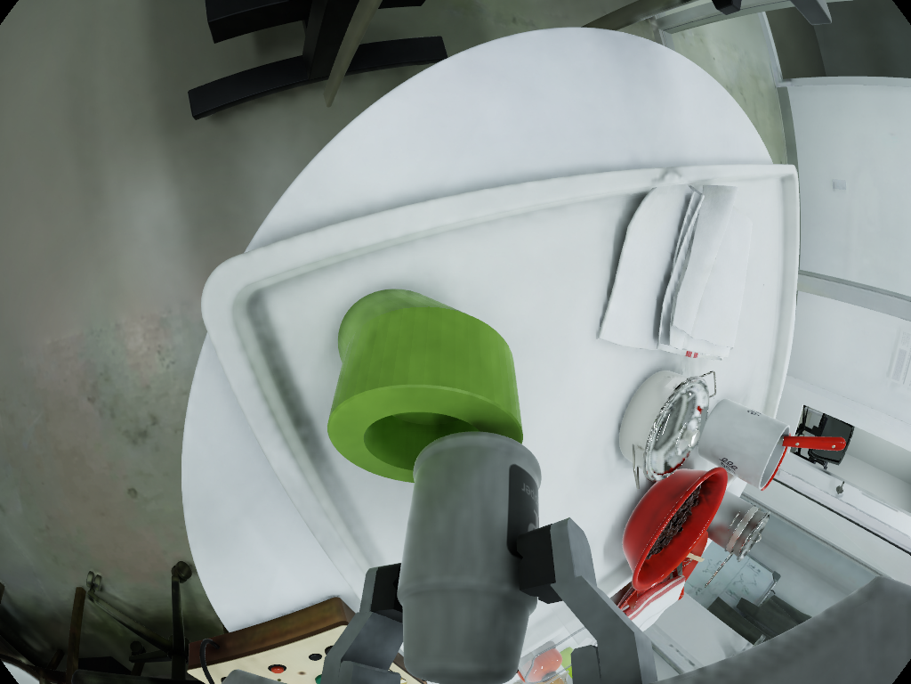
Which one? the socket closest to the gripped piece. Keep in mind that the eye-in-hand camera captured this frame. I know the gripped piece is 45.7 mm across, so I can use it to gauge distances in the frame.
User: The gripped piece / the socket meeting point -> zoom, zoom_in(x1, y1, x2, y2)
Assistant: zoom_in(300, 314, 670, 684)
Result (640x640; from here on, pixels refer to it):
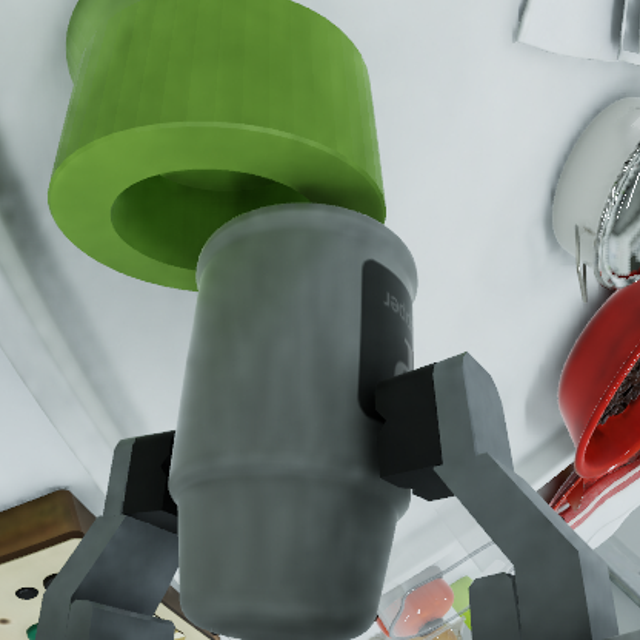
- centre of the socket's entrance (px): (215, 228)
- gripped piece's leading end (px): (306, 280)
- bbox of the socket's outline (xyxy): [110, 169, 321, 272]
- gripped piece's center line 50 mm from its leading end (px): (288, 504)
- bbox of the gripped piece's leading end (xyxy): [198, 200, 416, 342]
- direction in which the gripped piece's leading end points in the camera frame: [0.10, -0.49, 0.87]
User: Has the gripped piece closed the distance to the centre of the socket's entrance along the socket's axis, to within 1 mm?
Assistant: no
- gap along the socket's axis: 13 mm
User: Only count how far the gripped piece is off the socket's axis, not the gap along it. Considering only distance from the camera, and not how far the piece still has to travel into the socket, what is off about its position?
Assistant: It is too close to the camera
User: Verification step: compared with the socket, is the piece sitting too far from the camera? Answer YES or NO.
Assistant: NO
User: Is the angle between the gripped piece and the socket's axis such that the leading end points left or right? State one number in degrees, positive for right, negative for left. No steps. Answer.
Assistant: 5.7
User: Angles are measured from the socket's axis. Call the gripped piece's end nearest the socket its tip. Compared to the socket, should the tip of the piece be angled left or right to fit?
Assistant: Left.
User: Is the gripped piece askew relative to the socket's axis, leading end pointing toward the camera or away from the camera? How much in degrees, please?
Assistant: away, 15.7°
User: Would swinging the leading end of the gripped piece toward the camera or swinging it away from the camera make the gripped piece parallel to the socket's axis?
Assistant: toward
